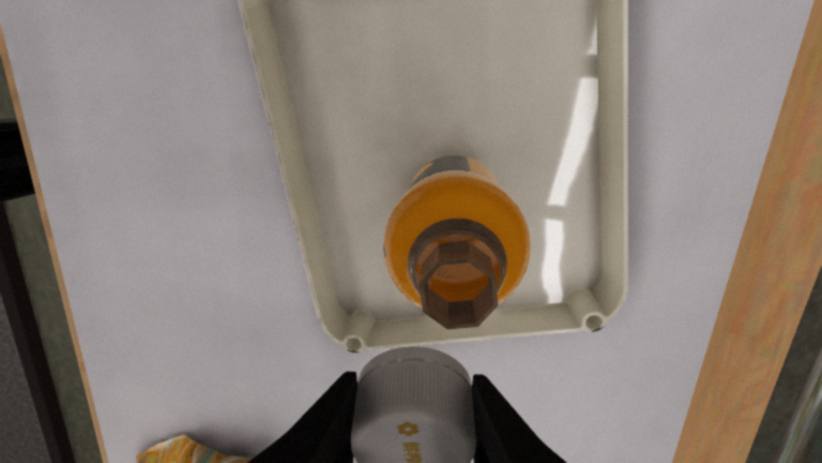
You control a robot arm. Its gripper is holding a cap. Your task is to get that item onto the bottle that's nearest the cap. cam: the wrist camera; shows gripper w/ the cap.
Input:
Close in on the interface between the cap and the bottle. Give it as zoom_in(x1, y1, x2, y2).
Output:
zoom_in(280, 183, 560, 463)
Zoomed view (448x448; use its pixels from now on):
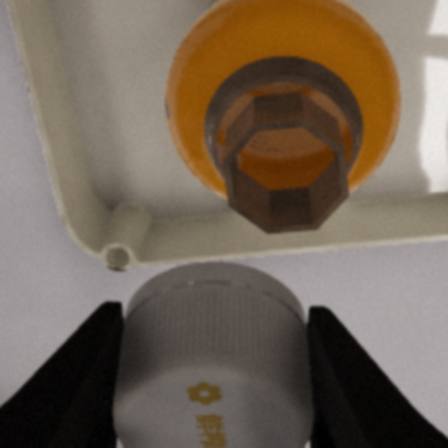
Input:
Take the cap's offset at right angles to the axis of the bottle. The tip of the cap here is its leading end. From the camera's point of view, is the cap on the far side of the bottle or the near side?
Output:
The far side
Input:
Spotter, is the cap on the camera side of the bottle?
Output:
No
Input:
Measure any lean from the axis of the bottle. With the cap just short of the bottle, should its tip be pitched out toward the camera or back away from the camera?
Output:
Back away from the camera
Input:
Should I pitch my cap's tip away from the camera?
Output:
Yes.
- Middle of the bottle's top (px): (285, 178)
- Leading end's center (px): (215, 324)
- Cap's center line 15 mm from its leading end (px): (213, 406)
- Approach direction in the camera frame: [0.08, -0.31, 0.95]
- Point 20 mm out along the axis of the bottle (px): (288, 233)
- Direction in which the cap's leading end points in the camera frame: [0.03, -0.52, 0.86]
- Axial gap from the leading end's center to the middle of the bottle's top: 2.4 cm
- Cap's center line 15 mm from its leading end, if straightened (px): (207, 391)
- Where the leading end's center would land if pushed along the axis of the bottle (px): (223, 247)
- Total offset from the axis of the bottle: 2.0 cm
